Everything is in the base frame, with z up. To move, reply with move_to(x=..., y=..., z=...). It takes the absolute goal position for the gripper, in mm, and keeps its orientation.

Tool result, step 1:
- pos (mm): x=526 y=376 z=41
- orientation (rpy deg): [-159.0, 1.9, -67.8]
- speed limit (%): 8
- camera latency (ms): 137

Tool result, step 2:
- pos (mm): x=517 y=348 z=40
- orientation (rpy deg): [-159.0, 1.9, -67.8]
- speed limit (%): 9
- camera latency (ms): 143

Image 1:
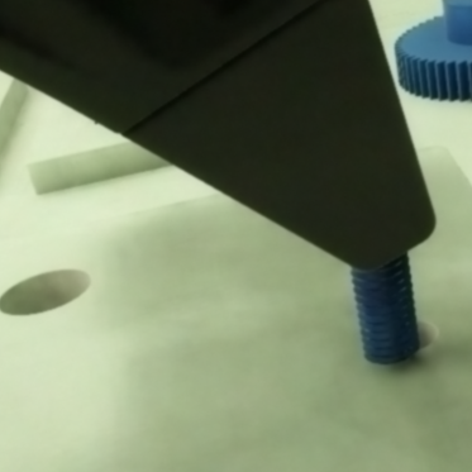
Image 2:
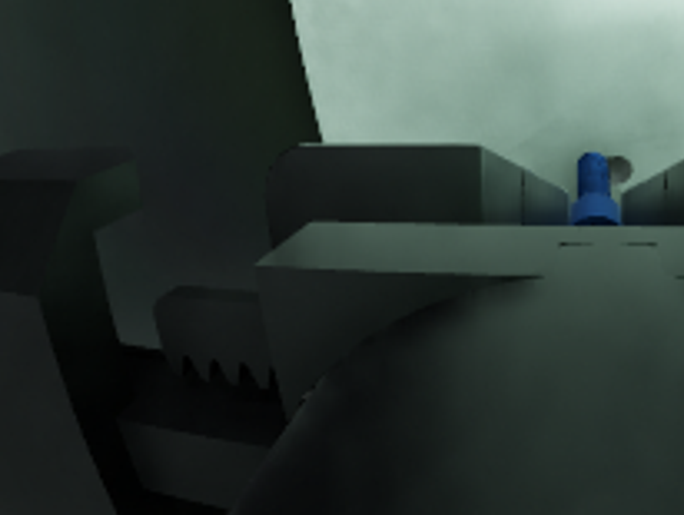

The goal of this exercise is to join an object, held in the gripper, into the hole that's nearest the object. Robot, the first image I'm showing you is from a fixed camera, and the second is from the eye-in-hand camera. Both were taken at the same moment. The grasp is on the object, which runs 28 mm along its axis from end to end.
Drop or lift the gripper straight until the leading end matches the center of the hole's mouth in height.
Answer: move_to(x=517, y=348, z=38)
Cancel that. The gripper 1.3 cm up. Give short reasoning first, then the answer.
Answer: Now at x=517 y=348 z=40
Move by x=0 y=0 z=13
x: 517 + 0 = 517
y: 348 + 0 = 348
z: 40 + 13 = 53
So: move_to(x=517, y=348, z=53)
